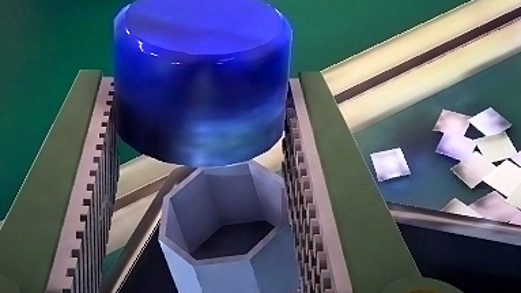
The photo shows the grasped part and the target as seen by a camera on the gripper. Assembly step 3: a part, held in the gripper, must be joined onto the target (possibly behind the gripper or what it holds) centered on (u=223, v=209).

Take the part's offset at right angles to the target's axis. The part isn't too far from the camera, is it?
Yes, it is.
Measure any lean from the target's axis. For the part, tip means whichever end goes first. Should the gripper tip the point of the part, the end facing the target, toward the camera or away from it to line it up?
Away from it
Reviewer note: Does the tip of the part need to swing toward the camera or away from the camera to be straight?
The tip needs to swing 6.6° away from the camera.
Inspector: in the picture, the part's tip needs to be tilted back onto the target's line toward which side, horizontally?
Right
